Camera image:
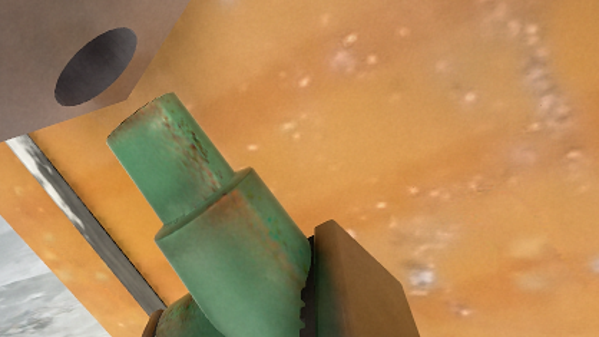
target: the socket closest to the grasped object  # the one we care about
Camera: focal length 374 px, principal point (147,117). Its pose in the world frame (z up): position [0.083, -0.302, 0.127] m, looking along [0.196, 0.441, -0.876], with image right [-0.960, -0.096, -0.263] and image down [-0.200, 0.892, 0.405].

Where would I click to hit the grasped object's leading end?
(140,116)

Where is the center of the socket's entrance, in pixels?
(97,69)

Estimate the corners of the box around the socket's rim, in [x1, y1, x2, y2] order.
[54, 27, 136, 106]

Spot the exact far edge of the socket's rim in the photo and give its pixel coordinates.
(111,84)

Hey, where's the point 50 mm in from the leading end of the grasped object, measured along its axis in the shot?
(276,302)

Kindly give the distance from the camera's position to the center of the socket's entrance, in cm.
8.7 cm

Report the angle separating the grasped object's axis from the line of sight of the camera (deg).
80°

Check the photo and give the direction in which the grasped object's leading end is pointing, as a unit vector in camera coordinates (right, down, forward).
[-0.59, -0.79, 0.16]

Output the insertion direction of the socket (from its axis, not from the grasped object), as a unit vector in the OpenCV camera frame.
[-0.66, -0.70, 0.27]

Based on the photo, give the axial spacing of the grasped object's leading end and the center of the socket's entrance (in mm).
13.2 mm

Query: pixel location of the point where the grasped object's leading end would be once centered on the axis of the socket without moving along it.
(135,109)

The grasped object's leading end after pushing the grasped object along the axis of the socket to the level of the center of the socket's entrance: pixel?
(104,79)

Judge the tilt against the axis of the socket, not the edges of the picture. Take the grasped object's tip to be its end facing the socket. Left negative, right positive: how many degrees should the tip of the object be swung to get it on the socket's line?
-6°

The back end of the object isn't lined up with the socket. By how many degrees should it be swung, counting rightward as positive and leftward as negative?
+6°

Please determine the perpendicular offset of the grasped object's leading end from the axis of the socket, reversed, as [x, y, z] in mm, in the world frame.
[-0.1, -4.1, 5.1]

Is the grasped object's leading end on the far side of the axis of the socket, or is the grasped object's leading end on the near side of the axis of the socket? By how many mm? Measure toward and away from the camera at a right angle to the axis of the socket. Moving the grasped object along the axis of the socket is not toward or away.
Far side, 6.6 mm

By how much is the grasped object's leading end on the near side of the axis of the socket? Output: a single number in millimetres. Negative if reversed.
-6.6

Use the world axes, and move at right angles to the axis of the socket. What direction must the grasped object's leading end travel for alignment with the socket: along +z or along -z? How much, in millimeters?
+z, 5.1 mm

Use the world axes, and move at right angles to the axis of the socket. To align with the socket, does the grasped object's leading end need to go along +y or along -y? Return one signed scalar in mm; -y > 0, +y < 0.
4.1

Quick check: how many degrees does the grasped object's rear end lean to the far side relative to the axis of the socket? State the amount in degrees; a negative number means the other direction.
6

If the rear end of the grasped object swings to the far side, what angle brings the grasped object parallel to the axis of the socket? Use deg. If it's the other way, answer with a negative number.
-6

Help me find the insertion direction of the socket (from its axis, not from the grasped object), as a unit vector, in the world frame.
[0.83, -0.44, -0.35]

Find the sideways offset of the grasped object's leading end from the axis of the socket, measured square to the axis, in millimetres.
6.6 mm
